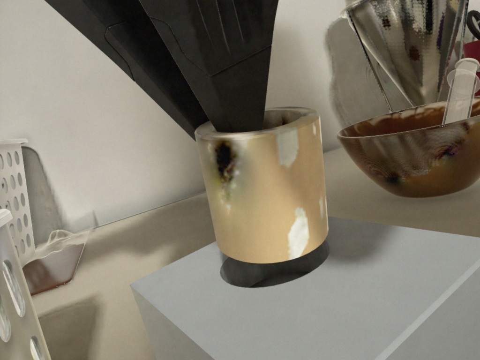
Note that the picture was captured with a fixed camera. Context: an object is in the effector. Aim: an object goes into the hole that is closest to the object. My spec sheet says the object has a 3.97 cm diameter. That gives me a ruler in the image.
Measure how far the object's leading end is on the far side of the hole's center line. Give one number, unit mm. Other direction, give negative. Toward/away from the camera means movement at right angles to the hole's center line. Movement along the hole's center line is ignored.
-2
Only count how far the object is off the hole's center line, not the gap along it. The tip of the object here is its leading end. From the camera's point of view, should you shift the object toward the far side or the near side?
The far side
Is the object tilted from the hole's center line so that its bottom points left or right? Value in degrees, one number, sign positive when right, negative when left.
-6
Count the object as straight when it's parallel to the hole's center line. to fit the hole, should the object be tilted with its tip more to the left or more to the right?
right
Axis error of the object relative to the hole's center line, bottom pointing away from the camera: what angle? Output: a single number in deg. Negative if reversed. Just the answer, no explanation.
9
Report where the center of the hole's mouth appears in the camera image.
(273, 257)
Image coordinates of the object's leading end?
(271, 230)
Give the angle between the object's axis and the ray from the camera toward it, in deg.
61 degrees
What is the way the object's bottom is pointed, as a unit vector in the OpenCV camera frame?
[0.15, 0.92, 0.35]
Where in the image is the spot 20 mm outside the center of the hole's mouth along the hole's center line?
(260, 207)
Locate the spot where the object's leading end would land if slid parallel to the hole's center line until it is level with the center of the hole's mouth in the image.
(278, 258)
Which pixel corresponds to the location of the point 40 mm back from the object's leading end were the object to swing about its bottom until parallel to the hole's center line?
(242, 121)
